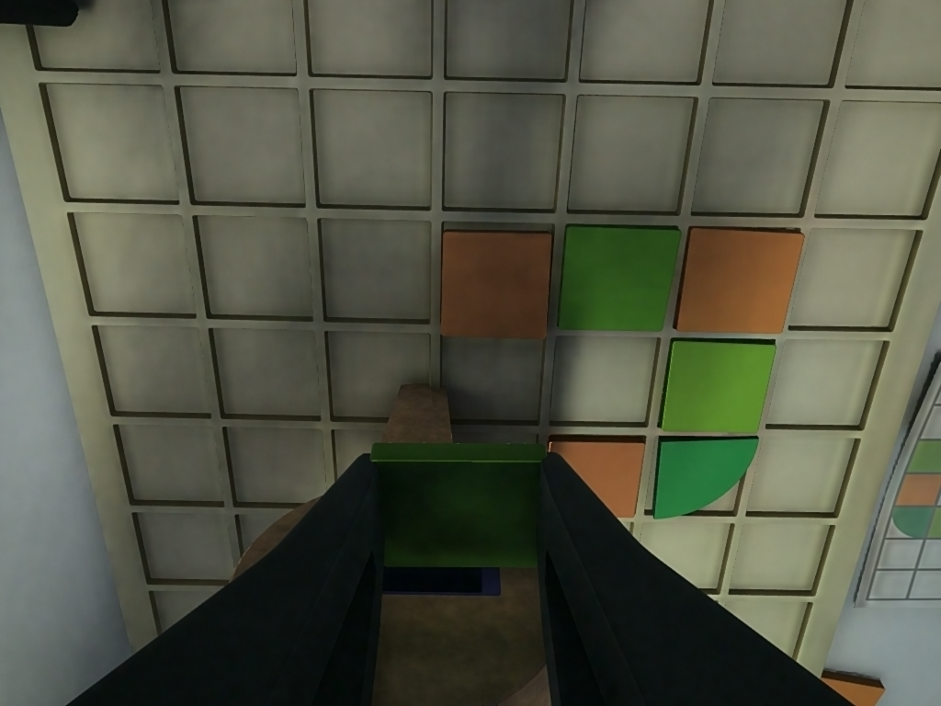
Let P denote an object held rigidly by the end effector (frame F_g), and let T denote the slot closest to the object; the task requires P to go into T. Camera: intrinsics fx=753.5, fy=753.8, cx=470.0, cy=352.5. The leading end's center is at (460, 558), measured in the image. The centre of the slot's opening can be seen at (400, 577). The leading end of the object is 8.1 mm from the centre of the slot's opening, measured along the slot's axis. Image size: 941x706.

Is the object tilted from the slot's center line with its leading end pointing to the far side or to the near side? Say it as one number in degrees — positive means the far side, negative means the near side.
13.3
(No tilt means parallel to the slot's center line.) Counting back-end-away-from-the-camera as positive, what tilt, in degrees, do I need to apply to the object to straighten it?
13.3 degrees
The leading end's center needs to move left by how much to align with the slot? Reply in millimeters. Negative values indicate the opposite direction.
10.4
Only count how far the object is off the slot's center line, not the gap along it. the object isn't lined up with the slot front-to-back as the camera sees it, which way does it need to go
back, away from the camera
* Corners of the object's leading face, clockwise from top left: (384, 548), (536, 549), (538, 568), (382, 567)
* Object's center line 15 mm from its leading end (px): (461, 501)
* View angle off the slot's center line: 47.2°
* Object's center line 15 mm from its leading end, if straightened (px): (462, 485)
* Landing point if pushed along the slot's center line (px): (460, 594)
